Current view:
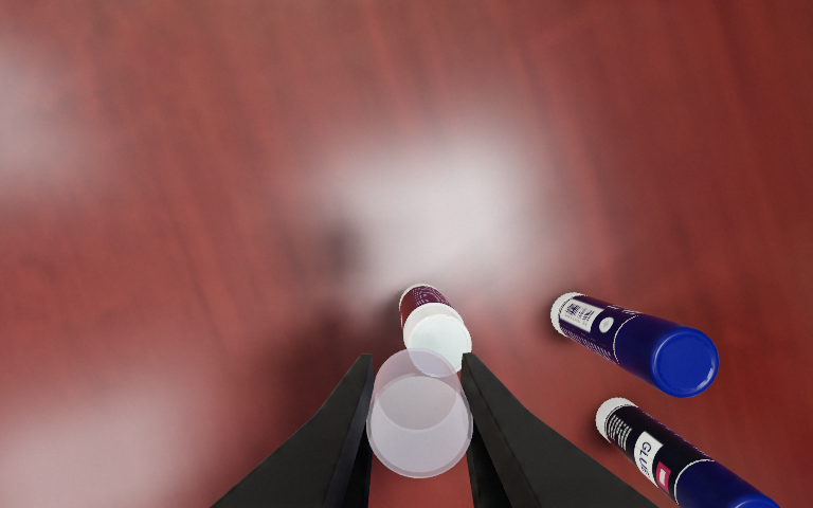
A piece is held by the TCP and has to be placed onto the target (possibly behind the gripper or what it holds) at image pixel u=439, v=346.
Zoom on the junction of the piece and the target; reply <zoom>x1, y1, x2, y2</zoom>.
<zoom>330, 308, 530, 508</zoom>
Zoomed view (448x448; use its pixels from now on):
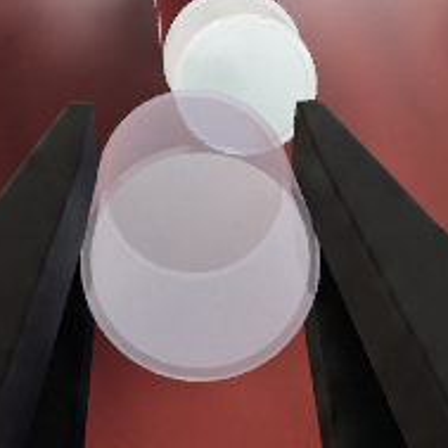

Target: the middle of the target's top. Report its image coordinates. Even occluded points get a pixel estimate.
[245, 85]

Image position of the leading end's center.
[194, 184]

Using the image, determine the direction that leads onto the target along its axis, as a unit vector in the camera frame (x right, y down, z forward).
[-0.04, -0.04, 1.00]

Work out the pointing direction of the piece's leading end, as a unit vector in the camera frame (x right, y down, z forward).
[0.00, -0.03, 1.00]

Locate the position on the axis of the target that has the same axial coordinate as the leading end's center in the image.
[268, 136]

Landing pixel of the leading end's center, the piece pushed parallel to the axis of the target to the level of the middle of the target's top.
[184, 125]

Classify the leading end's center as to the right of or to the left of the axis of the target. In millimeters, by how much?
left, 11.0 mm

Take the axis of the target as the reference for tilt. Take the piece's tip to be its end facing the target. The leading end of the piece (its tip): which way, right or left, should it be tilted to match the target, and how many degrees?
Left, 2°

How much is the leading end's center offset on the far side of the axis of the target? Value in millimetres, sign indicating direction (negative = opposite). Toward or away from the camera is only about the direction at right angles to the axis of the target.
3.2
